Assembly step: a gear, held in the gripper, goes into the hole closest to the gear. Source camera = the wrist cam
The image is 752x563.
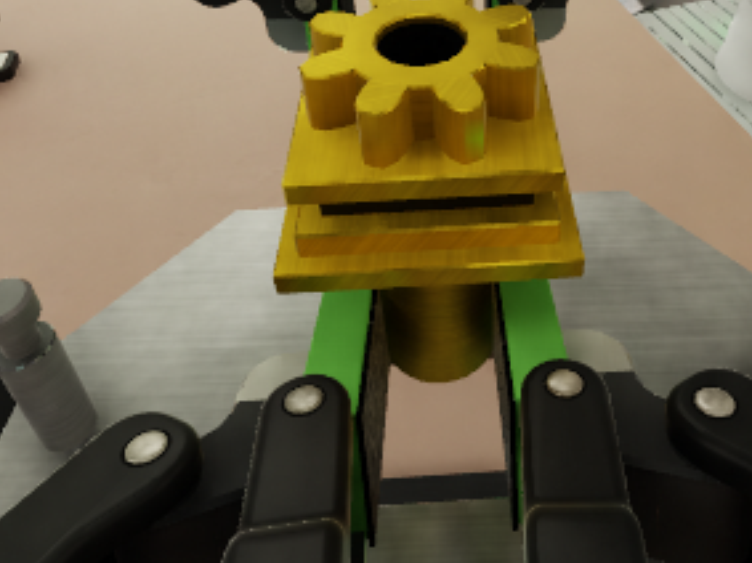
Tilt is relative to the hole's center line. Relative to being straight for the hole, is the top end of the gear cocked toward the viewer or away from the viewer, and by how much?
Toward the viewer, 3°

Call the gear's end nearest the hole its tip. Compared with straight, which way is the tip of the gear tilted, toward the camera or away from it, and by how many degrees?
Away from the camera, 3°

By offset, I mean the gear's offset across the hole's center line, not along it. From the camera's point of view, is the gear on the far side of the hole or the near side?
The far side

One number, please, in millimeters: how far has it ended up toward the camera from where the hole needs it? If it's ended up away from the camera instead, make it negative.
-6 mm

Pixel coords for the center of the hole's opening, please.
(433, 403)

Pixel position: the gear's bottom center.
(440, 330)

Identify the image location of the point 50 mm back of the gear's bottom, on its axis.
(427, 135)

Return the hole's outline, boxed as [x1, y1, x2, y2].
[328, 318, 538, 508]

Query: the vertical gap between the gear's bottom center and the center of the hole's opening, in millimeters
13 mm

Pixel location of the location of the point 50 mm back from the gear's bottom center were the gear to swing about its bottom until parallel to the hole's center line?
(425, 126)

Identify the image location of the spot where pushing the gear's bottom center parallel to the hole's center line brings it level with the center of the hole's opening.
(443, 371)
